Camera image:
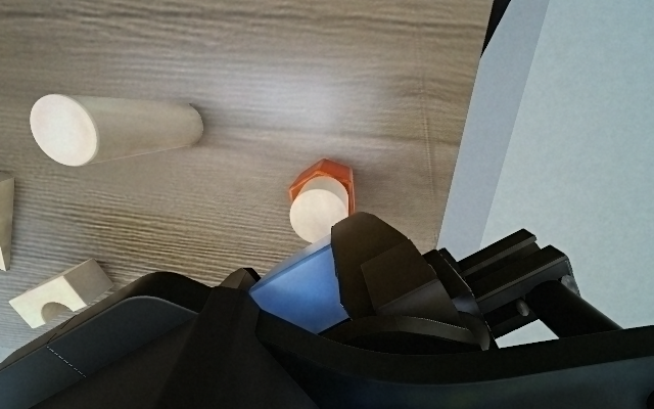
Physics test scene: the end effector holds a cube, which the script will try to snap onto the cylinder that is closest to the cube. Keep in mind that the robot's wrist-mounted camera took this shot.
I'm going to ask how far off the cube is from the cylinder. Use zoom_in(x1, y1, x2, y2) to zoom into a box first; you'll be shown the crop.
zoom_in(170, 139, 440, 409)
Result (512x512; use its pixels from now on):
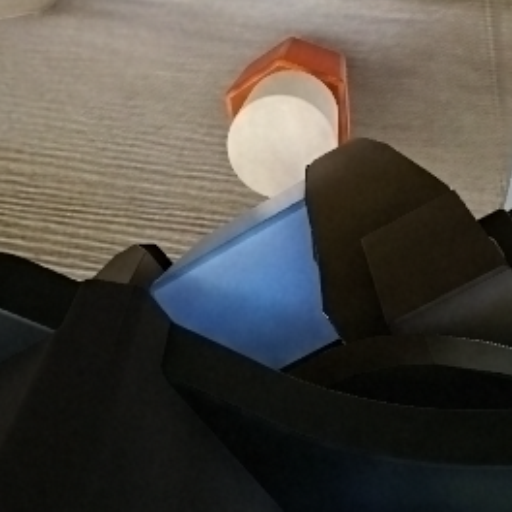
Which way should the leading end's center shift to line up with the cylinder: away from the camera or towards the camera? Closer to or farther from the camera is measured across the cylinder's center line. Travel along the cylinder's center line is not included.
Towards
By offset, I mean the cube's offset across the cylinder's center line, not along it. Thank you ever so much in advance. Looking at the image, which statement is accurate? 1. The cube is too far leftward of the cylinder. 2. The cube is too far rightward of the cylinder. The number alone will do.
2
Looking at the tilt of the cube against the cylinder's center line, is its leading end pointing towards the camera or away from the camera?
Away
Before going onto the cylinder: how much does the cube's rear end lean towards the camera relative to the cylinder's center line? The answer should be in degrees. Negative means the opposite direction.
14.1
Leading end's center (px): [294, 264]
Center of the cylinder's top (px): [281, 149]
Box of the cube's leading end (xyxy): [197, 167, 394, 358]
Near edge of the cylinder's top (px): [292, 96]
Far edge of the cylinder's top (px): [270, 198]
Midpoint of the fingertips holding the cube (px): [259, 243]
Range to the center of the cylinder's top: 14.4 cm
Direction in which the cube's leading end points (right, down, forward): [0.11, -0.06, 0.99]
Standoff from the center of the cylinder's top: 36.9 mm
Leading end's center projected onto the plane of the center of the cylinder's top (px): [306, 186]
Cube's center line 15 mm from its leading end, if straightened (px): [286, 312]
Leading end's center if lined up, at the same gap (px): [260, 216]
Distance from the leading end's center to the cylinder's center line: 12.3 mm
